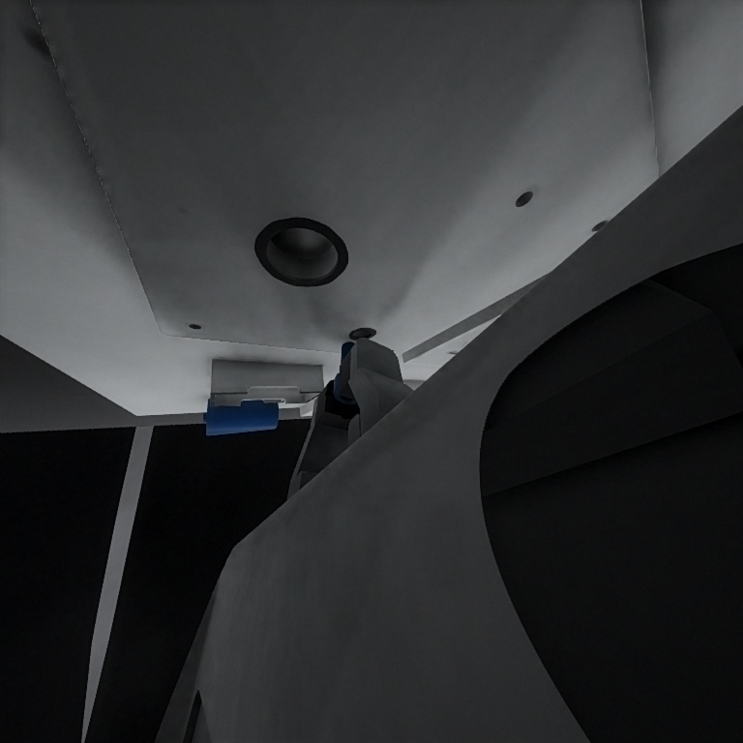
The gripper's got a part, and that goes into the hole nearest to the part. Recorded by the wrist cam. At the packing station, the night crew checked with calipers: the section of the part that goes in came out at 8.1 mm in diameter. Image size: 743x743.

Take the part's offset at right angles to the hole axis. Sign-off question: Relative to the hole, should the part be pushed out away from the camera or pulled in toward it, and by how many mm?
In toward the camera, 5.1 mm
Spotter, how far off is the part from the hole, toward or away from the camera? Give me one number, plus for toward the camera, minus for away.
-5.1 mm
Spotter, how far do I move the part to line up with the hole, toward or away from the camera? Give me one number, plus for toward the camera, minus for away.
+5.1 mm
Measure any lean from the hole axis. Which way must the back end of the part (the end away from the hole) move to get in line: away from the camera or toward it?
Away from the camera
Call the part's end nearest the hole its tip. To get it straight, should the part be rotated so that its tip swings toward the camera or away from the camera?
Toward the camera
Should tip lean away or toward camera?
toward
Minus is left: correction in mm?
6.8 mm
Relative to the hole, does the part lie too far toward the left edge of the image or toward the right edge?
It lies too far toward the left edge.
